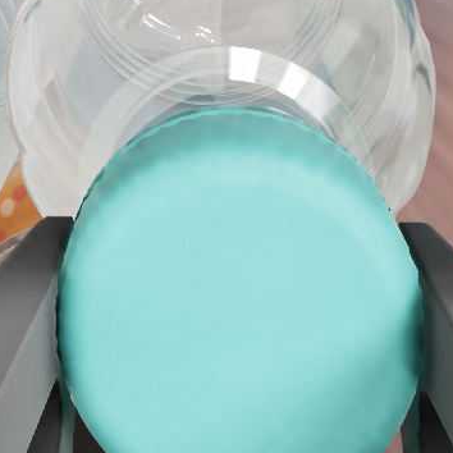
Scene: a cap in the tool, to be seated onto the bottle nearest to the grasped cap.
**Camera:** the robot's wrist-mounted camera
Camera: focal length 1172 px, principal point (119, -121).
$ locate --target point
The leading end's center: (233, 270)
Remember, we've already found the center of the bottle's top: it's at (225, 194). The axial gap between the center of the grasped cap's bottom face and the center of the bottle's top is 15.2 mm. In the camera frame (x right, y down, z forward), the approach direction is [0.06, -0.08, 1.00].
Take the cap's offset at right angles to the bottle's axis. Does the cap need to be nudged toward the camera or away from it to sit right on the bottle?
Toward it
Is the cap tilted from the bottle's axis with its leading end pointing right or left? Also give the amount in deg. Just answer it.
0 degrees
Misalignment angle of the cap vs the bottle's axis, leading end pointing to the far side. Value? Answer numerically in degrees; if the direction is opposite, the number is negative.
+5
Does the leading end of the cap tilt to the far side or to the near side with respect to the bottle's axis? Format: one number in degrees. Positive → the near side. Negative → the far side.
-5
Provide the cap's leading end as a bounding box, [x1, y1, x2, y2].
[69, 105, 401, 437]
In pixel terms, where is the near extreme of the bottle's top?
(212, 46)
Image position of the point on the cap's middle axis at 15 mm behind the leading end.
(238, 330)
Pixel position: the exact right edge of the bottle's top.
(377, 184)
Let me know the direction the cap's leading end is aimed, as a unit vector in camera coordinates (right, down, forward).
[0.07, 0.01, 1.00]
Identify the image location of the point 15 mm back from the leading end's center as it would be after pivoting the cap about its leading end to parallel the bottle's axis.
(240, 346)
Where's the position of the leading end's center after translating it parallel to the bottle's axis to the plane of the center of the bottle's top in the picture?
(228, 212)
